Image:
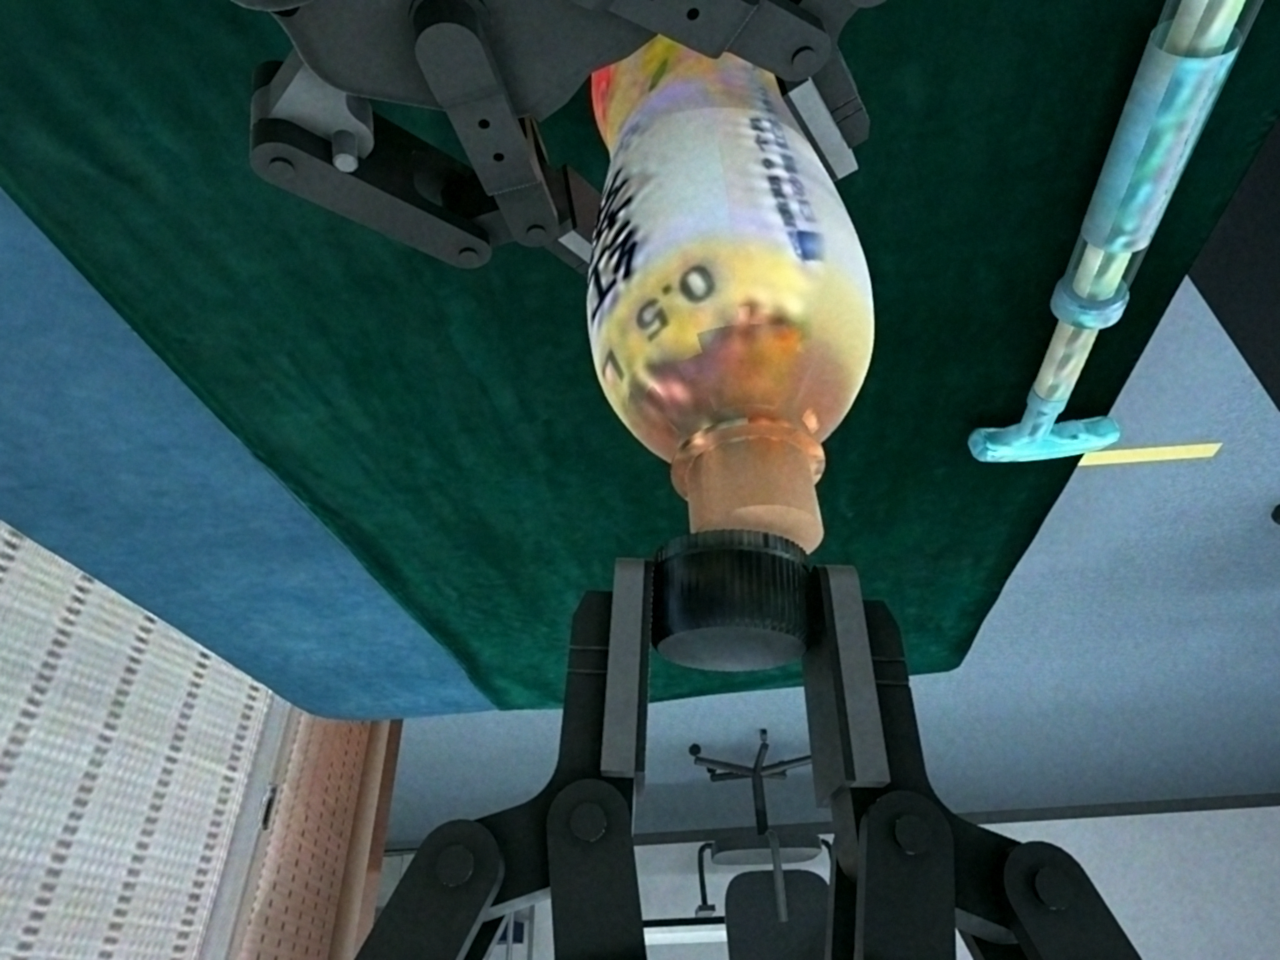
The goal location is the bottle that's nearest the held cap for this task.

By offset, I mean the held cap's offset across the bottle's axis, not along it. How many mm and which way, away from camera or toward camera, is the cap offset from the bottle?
3 mm away from the camera.
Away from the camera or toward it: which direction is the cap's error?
Away from the camera.
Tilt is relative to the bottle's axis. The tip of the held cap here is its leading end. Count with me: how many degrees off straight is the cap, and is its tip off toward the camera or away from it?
4 degrees, toward the camera.
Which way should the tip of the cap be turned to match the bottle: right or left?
Left
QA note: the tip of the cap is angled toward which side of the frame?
Right
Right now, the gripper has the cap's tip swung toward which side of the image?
Right
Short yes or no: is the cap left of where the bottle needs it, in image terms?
Yes
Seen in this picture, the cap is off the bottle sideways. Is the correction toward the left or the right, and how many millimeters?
Toward the right, 6 mm
